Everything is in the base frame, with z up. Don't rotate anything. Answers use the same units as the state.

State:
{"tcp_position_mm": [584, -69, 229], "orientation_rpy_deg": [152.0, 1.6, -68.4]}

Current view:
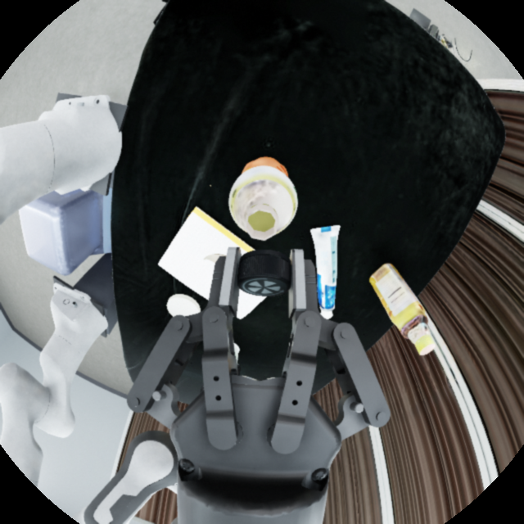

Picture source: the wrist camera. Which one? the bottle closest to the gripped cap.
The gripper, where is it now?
[584, -69, 229]
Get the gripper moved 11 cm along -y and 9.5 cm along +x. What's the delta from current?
[95, -110, 0]
